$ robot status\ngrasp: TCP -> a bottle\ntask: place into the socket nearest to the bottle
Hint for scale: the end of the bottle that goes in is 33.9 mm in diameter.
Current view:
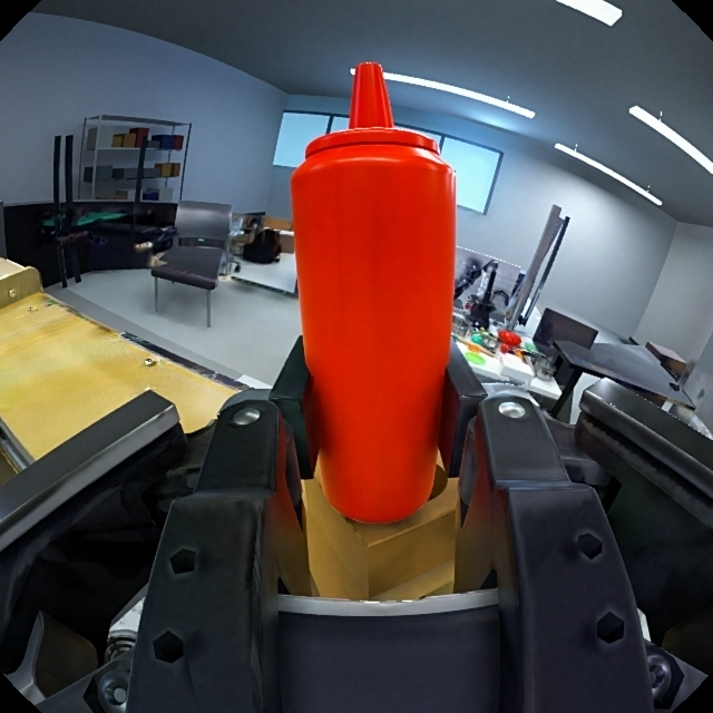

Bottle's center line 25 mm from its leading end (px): (377, 418)
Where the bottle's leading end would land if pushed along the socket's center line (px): (377, 506)
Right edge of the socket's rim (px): (447, 476)
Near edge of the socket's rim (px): (400, 506)
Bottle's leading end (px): (377, 484)
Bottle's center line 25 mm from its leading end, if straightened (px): (376, 409)
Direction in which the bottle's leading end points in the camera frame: [0.03, 0.92, 0.40]
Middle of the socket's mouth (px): (399, 477)
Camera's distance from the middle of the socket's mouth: 12.3 cm
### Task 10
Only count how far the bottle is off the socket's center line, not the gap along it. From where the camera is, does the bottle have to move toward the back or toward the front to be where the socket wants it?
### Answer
back
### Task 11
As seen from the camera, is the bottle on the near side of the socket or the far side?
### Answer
near
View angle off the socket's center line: 58°
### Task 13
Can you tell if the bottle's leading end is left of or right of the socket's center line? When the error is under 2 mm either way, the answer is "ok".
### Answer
Left
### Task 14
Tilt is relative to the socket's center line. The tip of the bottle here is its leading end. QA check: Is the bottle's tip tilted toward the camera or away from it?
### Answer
The tip is tilted 12° away from the camera.
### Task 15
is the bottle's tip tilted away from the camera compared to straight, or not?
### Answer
yes
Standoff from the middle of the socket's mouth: 0.85 cm
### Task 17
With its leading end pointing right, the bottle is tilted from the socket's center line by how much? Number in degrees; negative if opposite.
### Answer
-1
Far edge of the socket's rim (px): (398, 455)
